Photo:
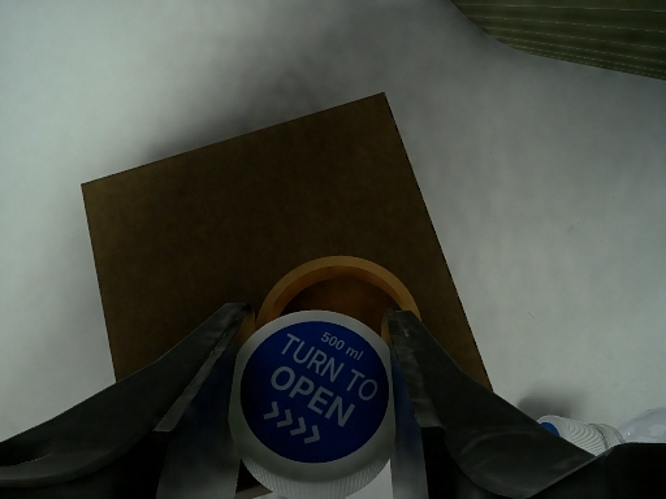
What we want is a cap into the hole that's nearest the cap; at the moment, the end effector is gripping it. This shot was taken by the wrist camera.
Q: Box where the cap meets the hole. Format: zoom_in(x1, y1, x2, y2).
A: zoom_in(180, 169, 510, 499)
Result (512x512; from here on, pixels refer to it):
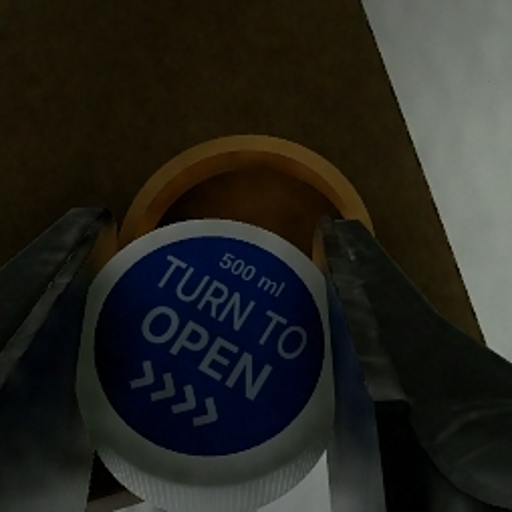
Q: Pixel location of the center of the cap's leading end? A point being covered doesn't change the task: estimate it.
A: (211, 384)
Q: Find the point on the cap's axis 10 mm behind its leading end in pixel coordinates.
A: (210, 355)
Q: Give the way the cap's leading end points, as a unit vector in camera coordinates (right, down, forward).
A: [0.00, 0.51, 0.86]
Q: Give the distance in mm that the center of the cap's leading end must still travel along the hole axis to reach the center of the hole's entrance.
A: Can't tell exactly from nearly end-on: about 7 to 24 mm. A side view would help.
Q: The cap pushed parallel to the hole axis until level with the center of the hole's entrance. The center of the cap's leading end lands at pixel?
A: (228, 402)
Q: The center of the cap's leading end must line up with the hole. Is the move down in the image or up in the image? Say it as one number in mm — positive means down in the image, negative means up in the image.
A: -19.7
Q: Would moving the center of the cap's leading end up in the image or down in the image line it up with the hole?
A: Up
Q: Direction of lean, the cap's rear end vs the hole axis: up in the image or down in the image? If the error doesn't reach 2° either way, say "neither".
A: Up
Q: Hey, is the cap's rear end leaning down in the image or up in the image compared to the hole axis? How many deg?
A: 11° up
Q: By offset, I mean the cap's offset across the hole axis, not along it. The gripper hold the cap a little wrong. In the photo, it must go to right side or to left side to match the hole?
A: Right side
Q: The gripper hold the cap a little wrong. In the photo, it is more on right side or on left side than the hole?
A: Left side
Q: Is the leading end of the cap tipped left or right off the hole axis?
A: Left
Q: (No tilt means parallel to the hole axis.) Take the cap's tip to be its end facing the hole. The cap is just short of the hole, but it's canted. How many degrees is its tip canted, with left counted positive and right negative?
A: +6°
